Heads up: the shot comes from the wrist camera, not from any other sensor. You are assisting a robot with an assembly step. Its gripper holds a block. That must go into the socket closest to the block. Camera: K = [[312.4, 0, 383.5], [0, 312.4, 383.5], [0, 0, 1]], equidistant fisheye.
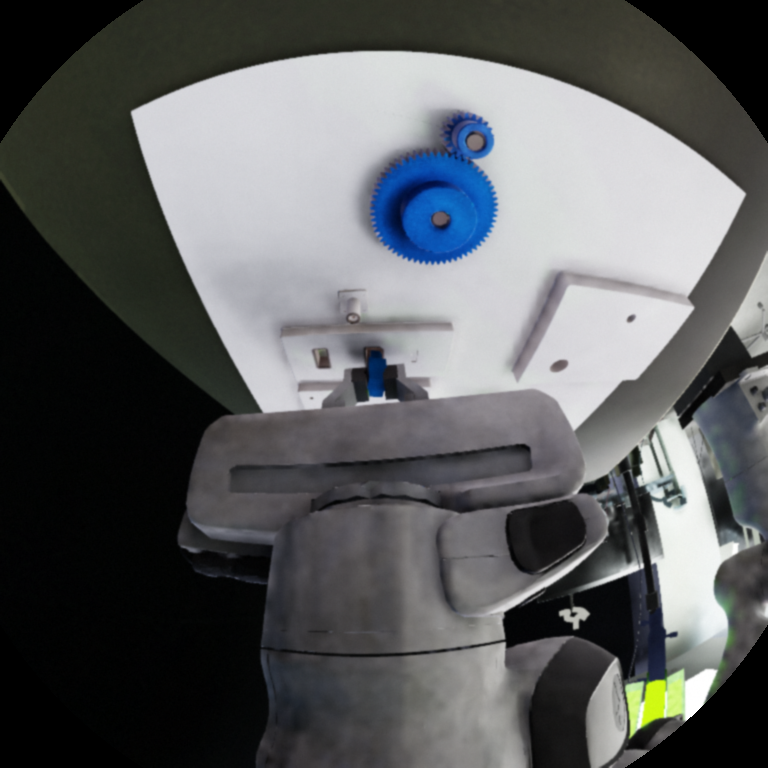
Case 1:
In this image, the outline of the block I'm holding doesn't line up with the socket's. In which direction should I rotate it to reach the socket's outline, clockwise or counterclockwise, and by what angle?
Counterclockwise, 11°.

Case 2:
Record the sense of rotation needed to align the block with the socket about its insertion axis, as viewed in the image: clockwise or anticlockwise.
anticlockwise

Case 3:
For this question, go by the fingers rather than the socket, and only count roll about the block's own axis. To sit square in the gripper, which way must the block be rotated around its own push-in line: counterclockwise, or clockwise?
It must be rotated counterclockwise, by 15 degrees.

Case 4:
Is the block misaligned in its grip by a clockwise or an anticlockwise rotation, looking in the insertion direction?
Clockwise
